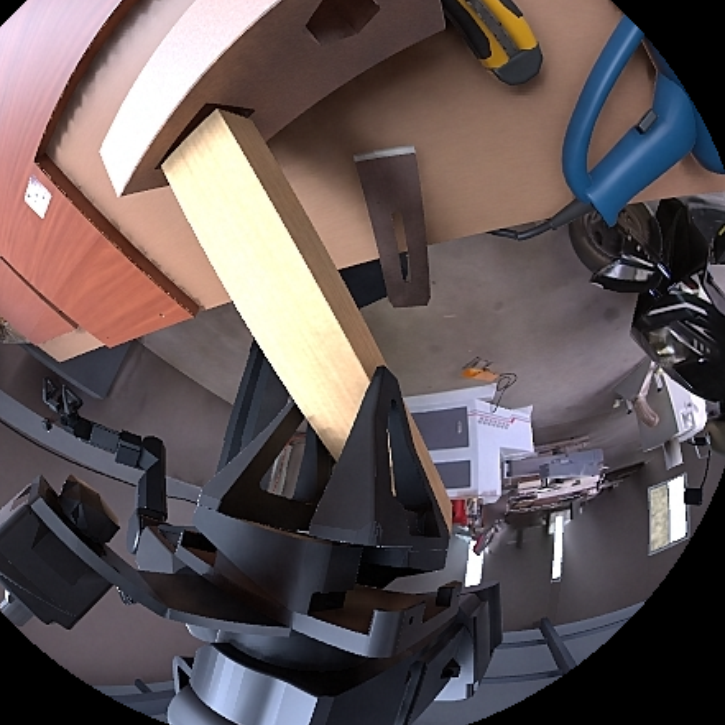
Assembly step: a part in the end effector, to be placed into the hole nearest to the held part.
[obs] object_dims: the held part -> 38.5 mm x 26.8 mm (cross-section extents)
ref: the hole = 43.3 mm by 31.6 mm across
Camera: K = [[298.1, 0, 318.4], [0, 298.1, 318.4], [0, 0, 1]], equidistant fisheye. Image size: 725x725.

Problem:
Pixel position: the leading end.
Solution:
(205, 140)
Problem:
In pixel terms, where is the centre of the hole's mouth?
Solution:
(203, 137)
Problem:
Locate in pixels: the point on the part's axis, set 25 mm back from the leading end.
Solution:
(228, 182)
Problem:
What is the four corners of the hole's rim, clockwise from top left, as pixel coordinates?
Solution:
(206, 102), (256, 109), (202, 163), (154, 169)
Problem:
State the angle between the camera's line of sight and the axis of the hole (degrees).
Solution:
62
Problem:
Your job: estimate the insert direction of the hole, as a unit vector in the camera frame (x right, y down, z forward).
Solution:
[-0.48, -0.85, -0.22]
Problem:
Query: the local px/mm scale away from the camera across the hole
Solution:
1.0
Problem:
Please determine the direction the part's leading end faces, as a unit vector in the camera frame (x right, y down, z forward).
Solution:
[-0.48, -0.85, -0.20]
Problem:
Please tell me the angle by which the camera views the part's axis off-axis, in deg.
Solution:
61
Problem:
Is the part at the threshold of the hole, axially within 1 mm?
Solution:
yes
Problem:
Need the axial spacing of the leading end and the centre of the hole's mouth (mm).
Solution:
0.6
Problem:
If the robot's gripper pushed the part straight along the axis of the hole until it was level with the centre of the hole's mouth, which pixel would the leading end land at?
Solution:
(205, 139)
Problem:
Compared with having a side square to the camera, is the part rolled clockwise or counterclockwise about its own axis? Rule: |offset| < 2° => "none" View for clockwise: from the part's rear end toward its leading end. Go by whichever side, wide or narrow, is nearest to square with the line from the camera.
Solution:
counterclockwise
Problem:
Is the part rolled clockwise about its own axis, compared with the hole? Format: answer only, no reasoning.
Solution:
yes
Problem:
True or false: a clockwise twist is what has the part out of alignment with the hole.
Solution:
True
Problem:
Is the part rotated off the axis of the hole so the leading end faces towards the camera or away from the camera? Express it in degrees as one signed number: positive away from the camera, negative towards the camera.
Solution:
1
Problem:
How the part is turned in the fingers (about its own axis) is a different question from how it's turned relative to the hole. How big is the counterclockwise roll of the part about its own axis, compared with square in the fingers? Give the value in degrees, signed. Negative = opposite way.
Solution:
-9
